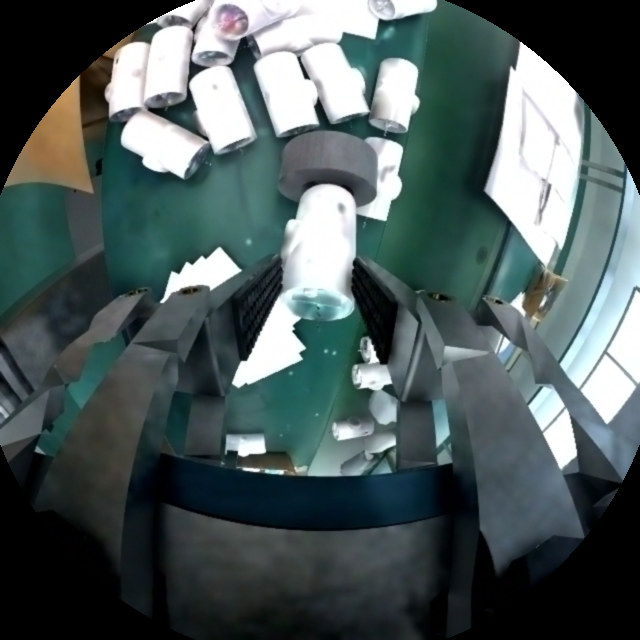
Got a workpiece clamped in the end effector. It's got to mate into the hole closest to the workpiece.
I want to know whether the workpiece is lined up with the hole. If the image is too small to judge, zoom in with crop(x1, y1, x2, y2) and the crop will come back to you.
crop(200, 150, 470, 420)
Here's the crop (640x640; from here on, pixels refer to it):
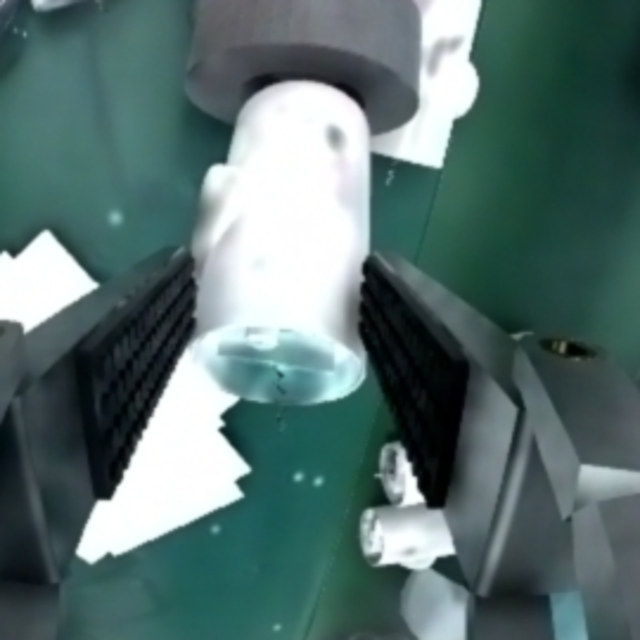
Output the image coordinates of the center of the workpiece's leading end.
[303, 129]
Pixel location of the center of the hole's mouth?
[301, 100]
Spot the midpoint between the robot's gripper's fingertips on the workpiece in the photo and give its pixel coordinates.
[277, 293]
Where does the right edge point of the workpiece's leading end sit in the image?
[367, 137]
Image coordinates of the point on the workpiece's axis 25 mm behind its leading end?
[297, 178]
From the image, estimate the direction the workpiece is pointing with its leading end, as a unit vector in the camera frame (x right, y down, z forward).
[0.10, -0.92, 0.38]
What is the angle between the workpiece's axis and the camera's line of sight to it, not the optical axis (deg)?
40°
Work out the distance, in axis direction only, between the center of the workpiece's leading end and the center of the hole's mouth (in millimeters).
14.5 mm
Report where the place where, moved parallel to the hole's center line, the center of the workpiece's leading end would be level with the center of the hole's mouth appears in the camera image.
[307, 91]
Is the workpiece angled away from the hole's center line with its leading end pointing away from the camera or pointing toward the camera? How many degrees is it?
Away, 29°
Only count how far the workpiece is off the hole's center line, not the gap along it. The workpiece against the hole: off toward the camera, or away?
toward the camera
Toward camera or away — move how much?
7.8 mm away from the camera.
